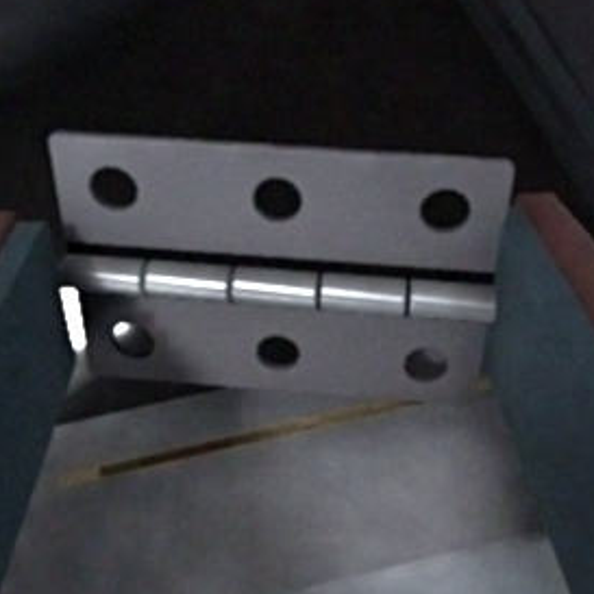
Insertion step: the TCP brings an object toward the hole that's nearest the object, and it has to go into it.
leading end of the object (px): (278, 387)
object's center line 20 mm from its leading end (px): (278, 253)
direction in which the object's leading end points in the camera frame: [-0.03, 0.86, 0.52]
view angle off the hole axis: 46°
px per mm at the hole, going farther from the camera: 5.4
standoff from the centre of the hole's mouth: 6.5 mm
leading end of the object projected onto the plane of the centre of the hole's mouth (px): (288, 424)
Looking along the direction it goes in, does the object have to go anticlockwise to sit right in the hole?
Yes
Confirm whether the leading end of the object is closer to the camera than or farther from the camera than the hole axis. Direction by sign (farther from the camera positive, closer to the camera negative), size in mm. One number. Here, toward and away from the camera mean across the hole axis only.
0.7
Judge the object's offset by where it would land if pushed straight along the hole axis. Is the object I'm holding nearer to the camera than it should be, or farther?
It's farther than it should be.
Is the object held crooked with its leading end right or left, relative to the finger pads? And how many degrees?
2° left
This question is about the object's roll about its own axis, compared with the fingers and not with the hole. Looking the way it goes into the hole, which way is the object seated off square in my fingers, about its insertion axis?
Clockwise
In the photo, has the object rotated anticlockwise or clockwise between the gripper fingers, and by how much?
It has rotated 9° clockwise between the fingers.
